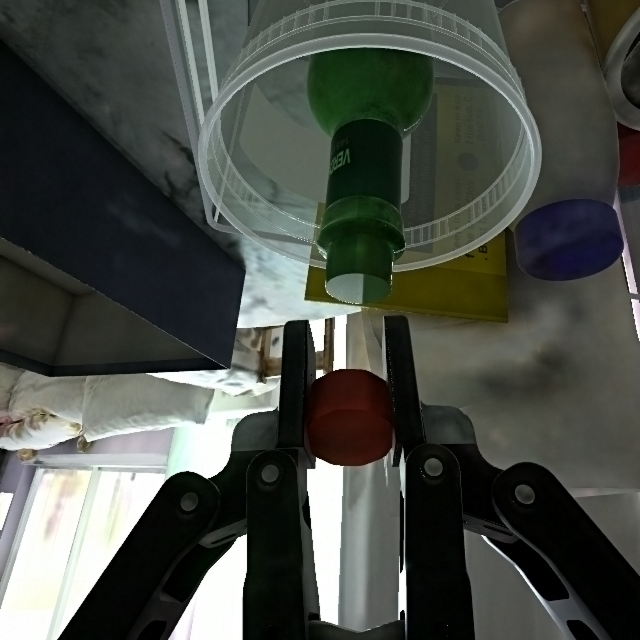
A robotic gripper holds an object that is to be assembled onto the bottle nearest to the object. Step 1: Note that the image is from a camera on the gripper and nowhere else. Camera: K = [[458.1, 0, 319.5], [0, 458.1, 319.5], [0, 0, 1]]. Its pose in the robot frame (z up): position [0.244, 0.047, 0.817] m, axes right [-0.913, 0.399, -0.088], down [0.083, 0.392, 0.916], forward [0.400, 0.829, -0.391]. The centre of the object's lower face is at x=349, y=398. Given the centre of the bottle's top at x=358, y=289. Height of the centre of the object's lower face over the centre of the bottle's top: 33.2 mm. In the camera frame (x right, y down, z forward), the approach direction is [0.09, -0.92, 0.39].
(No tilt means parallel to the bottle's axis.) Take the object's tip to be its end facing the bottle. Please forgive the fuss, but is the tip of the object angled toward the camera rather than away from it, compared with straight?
No
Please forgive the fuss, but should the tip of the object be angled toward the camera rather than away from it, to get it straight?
Yes
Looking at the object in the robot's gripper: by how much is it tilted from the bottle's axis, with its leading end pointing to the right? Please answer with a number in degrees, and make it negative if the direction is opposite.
-4
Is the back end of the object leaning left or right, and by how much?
Right, 4°
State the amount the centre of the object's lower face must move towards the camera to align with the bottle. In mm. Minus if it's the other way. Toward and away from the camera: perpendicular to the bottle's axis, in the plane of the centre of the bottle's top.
+1.9
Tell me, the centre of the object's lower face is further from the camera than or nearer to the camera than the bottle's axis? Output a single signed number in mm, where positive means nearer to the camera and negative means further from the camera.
-1.9
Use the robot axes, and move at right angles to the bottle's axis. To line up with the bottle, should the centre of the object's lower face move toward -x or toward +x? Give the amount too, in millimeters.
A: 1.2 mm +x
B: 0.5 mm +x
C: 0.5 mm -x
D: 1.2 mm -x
D
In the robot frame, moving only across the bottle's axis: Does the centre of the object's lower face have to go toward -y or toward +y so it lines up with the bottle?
-y
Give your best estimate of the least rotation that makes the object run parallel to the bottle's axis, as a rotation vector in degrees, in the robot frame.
[-26, 15, 0]
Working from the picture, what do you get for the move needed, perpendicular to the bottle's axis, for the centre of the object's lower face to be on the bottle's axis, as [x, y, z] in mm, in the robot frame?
[-1.2, -1.5, 0.0]
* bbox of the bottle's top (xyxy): [325, 273, 391, 304]
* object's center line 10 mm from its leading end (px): x=350, y=426
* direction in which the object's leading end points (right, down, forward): [0.03, -0.60, 0.80]
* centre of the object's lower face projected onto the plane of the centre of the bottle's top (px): x=356, y=292
